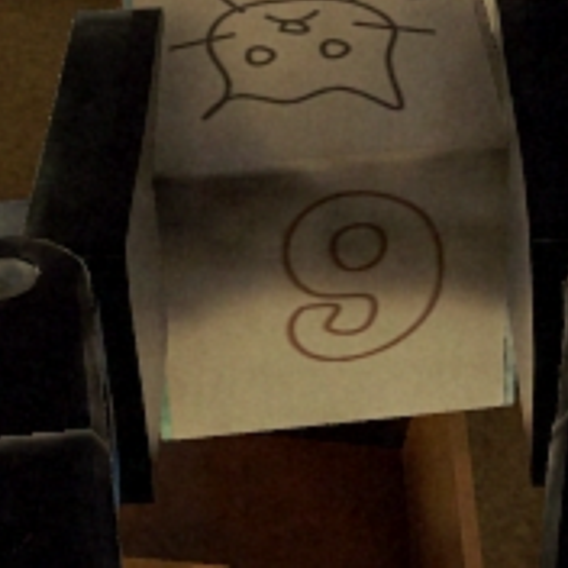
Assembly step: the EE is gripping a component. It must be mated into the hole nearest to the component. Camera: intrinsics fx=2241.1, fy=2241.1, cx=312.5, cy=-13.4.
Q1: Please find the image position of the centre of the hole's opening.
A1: (288, 436)
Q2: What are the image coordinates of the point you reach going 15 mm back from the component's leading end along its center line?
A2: (313, 175)
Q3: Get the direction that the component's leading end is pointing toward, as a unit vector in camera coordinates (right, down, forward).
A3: [0.03, 0.80, 0.60]
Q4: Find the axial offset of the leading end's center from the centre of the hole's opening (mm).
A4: 18
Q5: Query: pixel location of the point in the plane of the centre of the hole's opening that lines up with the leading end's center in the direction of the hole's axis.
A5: (283, 435)
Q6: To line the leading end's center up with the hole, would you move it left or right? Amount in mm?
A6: 1 mm right
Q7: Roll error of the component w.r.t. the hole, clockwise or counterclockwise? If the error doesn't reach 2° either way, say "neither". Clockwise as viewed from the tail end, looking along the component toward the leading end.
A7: Counterclockwise
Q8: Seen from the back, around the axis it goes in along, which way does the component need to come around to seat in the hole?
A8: Clockwise
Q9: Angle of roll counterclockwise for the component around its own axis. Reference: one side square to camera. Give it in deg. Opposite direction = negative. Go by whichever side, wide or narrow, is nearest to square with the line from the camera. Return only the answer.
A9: 5
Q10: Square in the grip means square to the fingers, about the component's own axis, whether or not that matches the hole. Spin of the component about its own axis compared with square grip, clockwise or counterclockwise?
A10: Counterclockwise
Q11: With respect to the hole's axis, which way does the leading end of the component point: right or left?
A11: Right
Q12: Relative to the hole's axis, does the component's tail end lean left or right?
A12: Left
